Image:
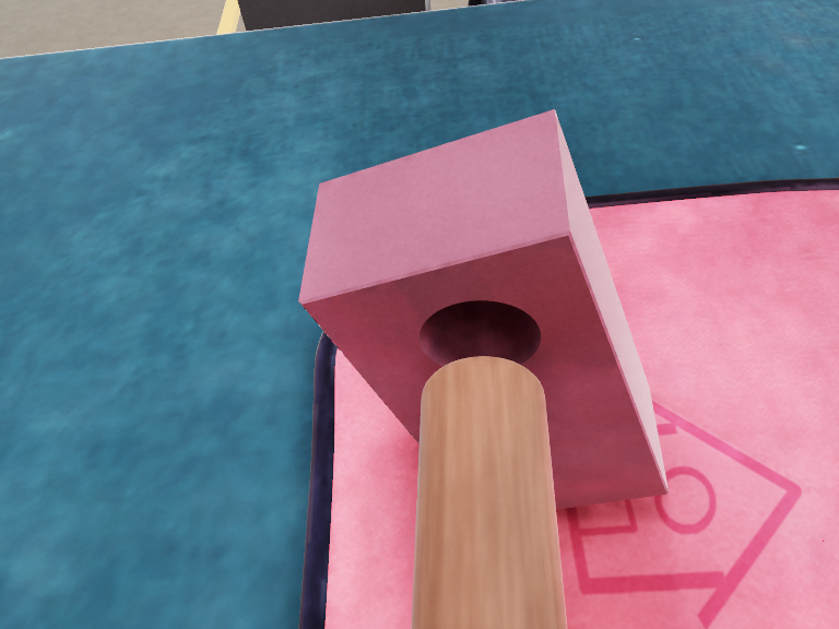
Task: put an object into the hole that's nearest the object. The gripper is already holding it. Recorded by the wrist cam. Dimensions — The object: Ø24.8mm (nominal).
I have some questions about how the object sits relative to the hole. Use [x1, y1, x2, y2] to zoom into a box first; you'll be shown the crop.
[210, 139, 700, 629]
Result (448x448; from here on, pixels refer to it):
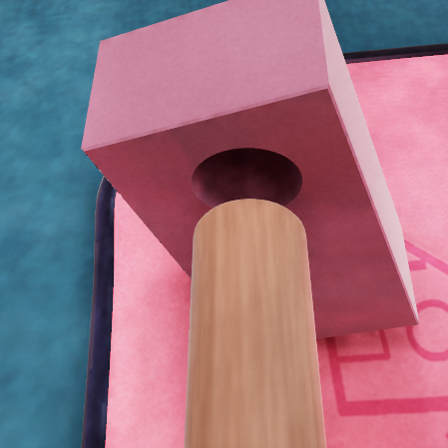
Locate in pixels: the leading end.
(249, 229)
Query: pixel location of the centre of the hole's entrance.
(246, 183)
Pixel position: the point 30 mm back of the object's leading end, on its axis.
(252, 352)
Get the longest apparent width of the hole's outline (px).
111 px
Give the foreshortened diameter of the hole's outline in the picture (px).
67 px
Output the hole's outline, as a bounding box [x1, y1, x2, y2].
[191, 148, 302, 214]
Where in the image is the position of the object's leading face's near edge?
(248, 194)
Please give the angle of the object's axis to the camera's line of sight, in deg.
52°
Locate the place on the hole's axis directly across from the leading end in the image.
(247, 228)
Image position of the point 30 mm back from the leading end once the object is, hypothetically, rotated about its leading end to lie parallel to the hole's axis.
(251, 357)
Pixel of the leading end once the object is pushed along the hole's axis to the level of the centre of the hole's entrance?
(248, 184)
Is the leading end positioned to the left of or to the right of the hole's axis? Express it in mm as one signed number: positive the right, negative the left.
0
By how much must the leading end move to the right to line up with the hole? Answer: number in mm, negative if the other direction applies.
0
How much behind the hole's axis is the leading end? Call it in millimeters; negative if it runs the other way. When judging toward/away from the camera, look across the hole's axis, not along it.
+1
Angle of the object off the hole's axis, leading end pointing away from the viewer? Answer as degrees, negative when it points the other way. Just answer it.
+5
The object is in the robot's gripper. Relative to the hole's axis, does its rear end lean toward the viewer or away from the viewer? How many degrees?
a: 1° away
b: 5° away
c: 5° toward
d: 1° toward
c
